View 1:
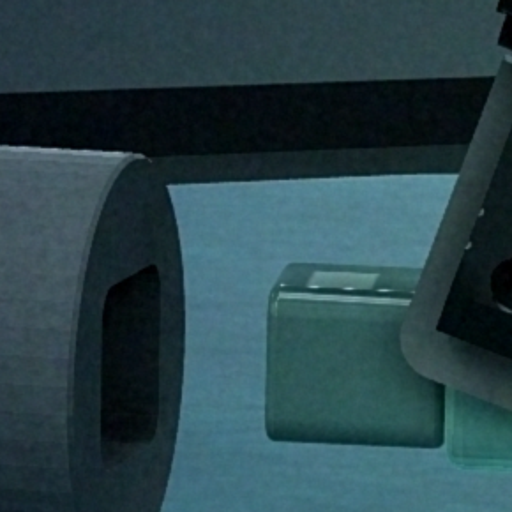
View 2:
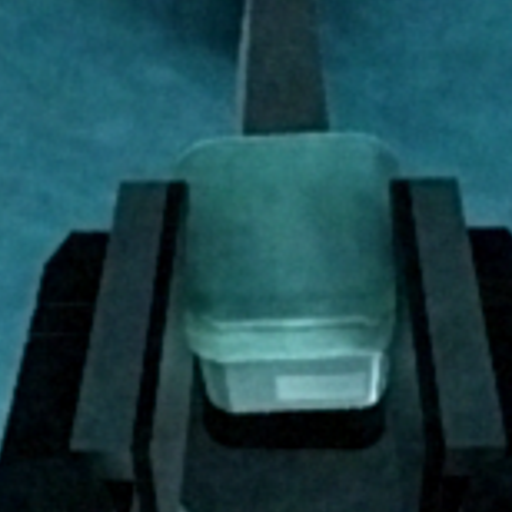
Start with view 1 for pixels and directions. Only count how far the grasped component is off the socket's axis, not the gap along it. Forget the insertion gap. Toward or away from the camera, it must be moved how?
Toward the camera

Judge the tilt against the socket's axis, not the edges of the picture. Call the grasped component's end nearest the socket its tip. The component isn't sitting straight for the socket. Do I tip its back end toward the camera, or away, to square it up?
Toward

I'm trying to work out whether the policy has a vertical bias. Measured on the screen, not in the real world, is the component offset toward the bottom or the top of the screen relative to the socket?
Top
